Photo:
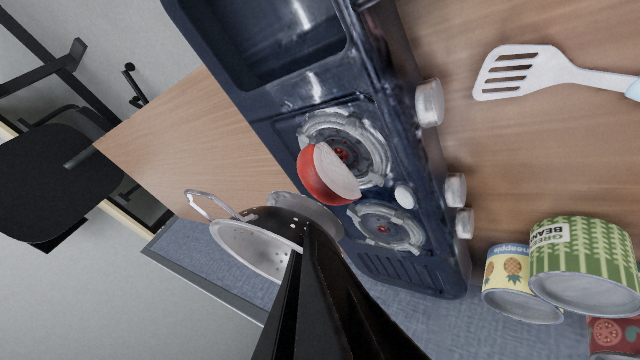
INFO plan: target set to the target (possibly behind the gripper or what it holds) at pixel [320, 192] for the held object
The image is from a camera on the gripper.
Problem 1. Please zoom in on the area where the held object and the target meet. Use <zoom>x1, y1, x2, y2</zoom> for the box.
<zoom>220, 140, 370, 290</zoom>
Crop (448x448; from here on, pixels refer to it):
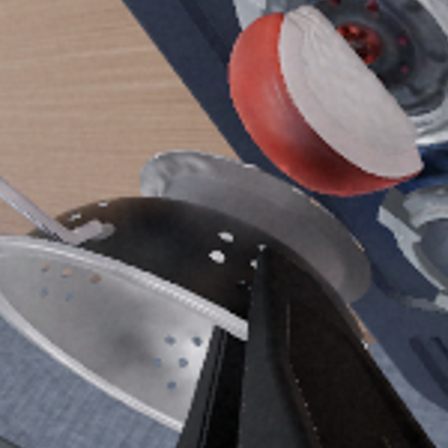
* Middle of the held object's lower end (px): (253, 231)
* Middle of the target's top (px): (300, 157)
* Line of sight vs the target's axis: 60.0°
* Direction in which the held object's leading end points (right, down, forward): [0.39, -0.74, 0.55]
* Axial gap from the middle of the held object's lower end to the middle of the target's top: 25 mm
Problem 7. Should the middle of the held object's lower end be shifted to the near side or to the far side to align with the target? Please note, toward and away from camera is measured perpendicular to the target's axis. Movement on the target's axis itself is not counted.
Far side
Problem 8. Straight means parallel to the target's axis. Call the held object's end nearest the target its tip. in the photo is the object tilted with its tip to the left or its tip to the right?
left
